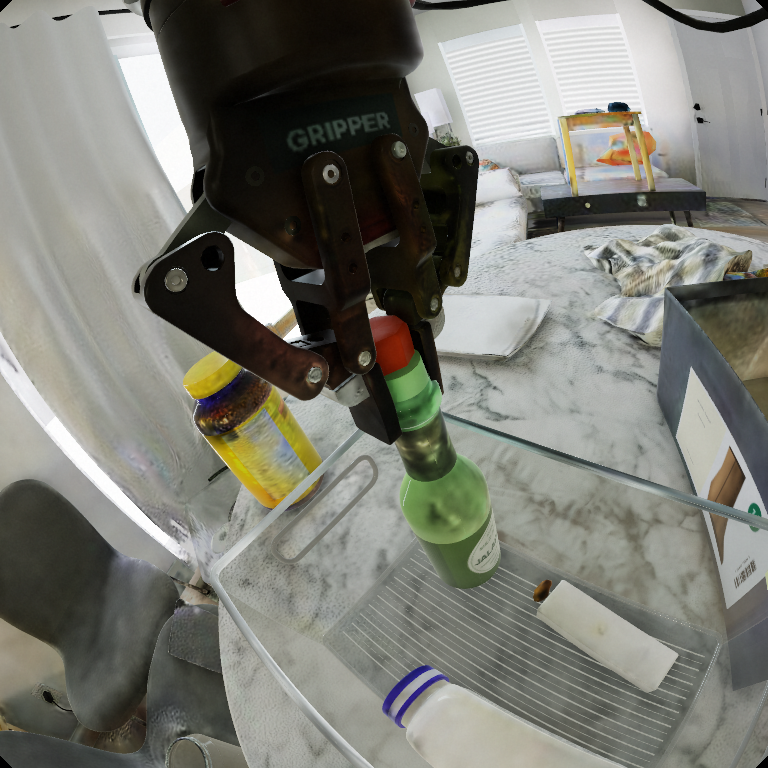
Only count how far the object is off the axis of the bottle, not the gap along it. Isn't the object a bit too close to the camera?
No
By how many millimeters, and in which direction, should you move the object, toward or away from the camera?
3.4 mm toward the camera
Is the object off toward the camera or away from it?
away
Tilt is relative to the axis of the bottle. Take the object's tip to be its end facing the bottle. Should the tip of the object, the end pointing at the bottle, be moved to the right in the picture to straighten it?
Yes
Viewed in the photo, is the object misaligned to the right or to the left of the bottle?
Left
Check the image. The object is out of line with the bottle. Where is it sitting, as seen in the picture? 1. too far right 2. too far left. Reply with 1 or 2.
2
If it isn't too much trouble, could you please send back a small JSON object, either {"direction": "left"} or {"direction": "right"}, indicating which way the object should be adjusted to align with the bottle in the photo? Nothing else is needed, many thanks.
{"direction": "right"}
